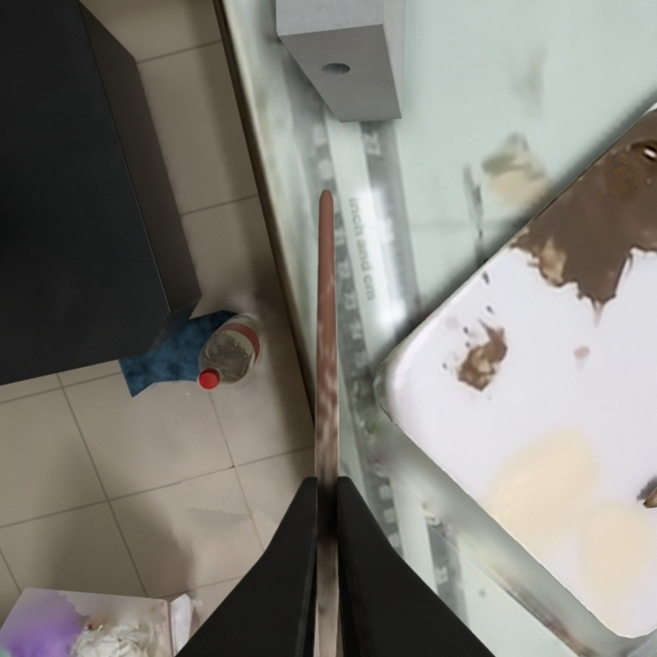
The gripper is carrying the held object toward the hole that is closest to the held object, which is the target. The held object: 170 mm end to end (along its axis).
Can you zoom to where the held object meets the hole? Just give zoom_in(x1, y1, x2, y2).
zoom_in(140, 0, 490, 350)
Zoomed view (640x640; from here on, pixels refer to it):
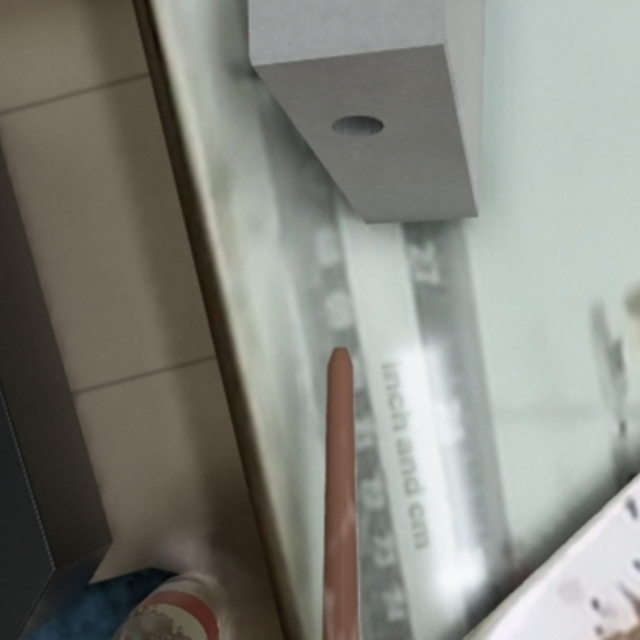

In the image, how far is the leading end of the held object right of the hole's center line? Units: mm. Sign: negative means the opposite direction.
-2

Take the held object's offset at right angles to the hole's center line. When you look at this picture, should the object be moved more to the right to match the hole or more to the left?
right

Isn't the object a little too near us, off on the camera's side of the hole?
No
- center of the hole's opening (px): [357, 126]
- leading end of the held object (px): [340, 347]
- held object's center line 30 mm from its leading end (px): [341, 594]
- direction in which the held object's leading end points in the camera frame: [0.00, -0.98, -0.18]
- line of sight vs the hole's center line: 70°

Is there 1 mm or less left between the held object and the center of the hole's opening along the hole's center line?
no
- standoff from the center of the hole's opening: 23 mm
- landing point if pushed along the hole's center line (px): [339, 132]
